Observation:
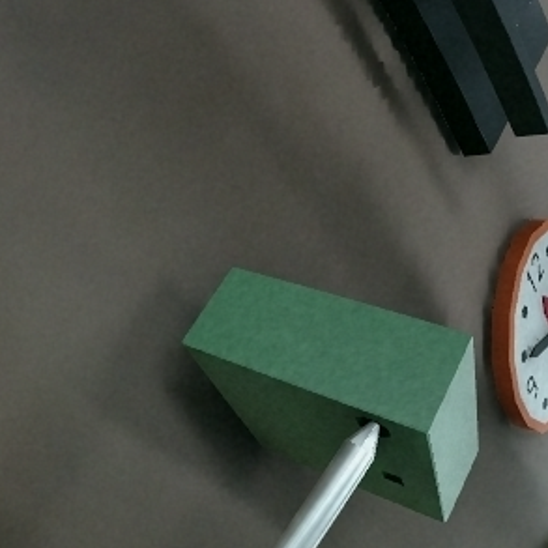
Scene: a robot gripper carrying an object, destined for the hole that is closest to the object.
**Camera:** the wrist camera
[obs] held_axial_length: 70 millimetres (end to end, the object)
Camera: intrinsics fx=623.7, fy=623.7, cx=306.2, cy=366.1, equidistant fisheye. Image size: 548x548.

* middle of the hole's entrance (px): [373, 427]
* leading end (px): [375, 423]
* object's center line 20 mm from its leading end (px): [326, 499]
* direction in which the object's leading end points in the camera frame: [0.55, -0.79, 0.27]
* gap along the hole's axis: 1 mm
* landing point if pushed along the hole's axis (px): [378, 419]
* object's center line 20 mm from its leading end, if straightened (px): [334, 502]
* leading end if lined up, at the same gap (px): [371, 431]

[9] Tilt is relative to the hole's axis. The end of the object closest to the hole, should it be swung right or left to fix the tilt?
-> It should be swung left.

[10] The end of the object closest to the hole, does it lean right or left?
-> It leans right.

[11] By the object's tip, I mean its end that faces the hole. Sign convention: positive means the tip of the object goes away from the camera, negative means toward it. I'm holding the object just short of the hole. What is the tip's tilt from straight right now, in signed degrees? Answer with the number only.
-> -5

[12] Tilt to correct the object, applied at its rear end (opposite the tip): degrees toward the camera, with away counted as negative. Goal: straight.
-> 5°

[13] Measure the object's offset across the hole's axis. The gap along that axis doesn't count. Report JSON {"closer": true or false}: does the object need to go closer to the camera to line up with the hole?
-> {"closer": false}
